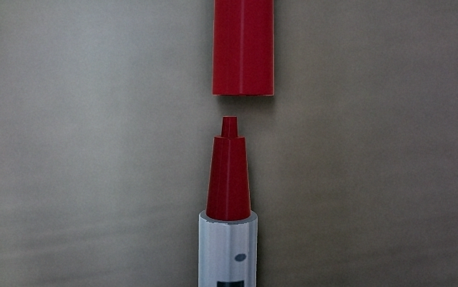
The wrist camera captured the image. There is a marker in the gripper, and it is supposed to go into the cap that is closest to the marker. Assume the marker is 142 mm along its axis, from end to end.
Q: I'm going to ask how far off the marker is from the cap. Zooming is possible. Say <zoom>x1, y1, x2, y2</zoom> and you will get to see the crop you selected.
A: <zoom>140, 50, 330, 240</zoom>
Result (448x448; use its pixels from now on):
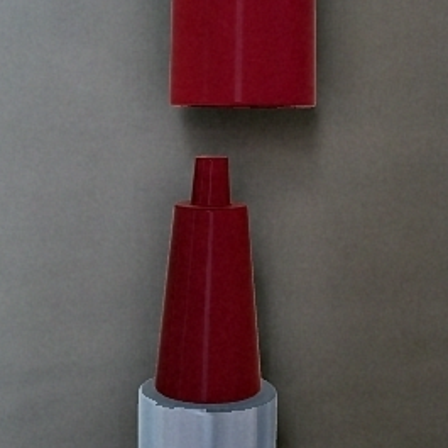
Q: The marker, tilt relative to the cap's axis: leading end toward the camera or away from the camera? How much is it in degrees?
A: 3 deg toward
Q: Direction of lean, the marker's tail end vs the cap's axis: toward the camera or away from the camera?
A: away
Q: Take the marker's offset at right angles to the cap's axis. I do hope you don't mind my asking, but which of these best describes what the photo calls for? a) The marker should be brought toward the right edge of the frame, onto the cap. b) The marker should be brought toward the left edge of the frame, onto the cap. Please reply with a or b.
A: a
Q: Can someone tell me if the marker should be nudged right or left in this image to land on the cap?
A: It should be nudged right.
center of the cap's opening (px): (242, 106)
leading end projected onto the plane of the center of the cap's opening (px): (212, 104)
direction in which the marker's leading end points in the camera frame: [0.02, -0.99, -0.15]
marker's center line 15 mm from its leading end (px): (209, 294)
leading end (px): (211, 156)
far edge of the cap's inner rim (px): (241, 107)
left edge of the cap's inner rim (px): (179, 106)
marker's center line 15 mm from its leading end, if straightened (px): (210, 295)
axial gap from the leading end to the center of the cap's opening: 5.5 mm
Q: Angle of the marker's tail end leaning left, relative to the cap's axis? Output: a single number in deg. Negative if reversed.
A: 1
